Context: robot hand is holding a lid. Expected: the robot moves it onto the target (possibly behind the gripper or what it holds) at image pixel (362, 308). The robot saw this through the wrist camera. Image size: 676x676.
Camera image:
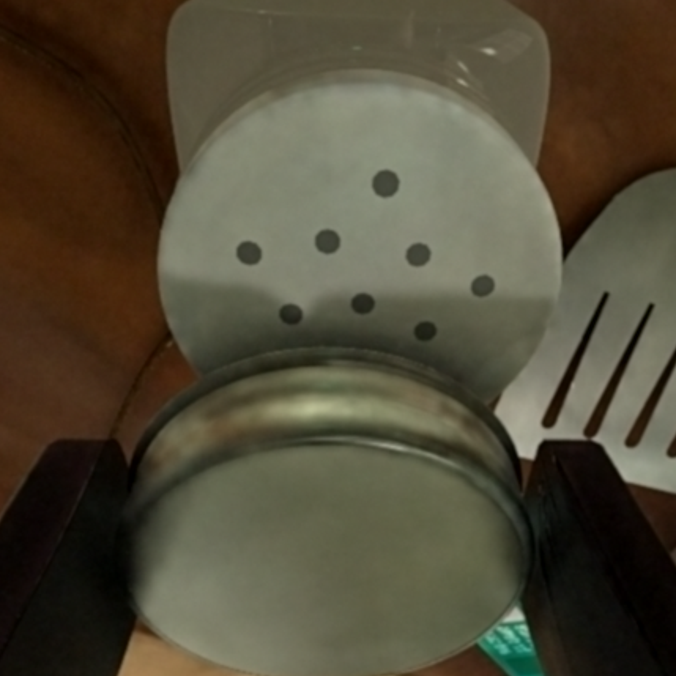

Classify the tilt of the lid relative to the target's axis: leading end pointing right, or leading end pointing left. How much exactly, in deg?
0°
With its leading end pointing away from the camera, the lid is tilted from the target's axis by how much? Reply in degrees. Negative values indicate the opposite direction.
1
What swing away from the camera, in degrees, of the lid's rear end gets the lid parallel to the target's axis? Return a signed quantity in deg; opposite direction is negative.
1
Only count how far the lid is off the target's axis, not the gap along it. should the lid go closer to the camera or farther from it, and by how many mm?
closer to the camera, 23 mm
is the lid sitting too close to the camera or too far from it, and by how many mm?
too far from the camera, 23 mm
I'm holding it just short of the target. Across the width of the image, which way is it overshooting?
To the left.
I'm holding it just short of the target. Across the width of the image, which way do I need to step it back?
To the right.
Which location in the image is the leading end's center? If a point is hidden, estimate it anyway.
(330, 506)
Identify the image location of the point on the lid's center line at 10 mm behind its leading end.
(329, 578)
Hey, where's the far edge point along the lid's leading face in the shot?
(333, 611)
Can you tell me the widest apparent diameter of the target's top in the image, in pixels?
409 px
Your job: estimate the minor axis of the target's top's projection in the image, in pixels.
363 px
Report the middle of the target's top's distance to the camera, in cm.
6.0 cm
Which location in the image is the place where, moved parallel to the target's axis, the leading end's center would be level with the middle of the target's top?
(330, 472)
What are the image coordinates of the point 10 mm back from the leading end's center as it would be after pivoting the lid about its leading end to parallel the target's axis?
(328, 579)
